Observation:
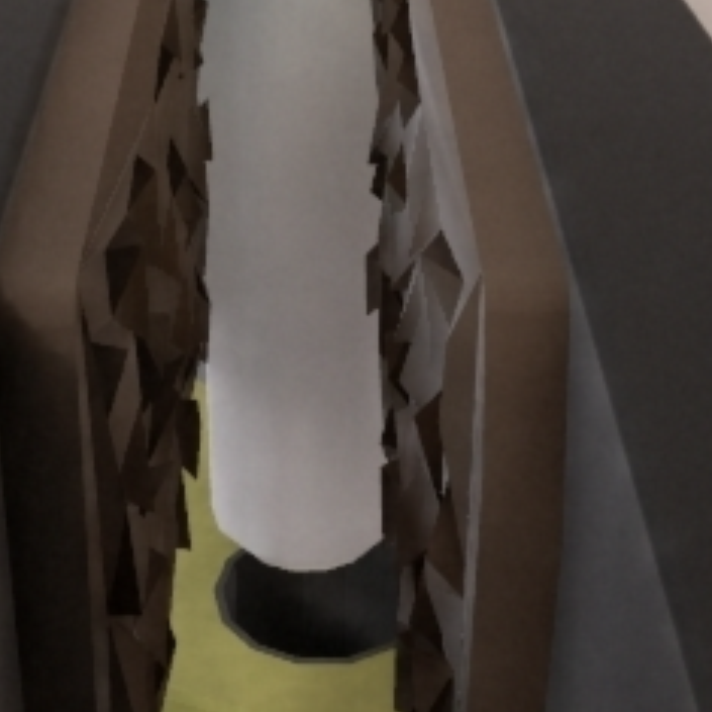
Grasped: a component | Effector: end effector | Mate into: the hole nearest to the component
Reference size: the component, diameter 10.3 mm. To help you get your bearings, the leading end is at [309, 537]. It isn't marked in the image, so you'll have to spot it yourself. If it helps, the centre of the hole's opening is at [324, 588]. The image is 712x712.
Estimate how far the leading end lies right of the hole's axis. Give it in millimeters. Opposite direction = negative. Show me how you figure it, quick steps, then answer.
Leading end at [309, 537], hole at [324, 588]
Gap along the axis ≈ 3.5 mm
Pushed straight in, it lands at [309, 590]
Its miss has a component of 14.2 px left
Scale that way ≈ 18.49 px/mm
Offset = 14.2 / 18.49 = 0.8 mm
=> -0.8

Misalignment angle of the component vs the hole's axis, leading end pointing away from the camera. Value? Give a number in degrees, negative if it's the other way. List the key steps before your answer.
Leading end at [309, 537]
20 mm back along its center line: [302, 186]
If it were straight, that would be at [304, 198]
The difference has a component of 13.7 px away from the camera
At about 8.81 px/mm, that's 13.7 / 8.81 = 1.6 mm
Its rear end leans asin(1.6 / 20) = 5° that way, so its leading end points towards the camera
=> -5
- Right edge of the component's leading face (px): [396, 535]
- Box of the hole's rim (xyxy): [225, 526, 423, 657]
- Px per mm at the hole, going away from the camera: 12.2
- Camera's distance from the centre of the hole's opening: 9.3 cm
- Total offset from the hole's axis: 0.8 mm
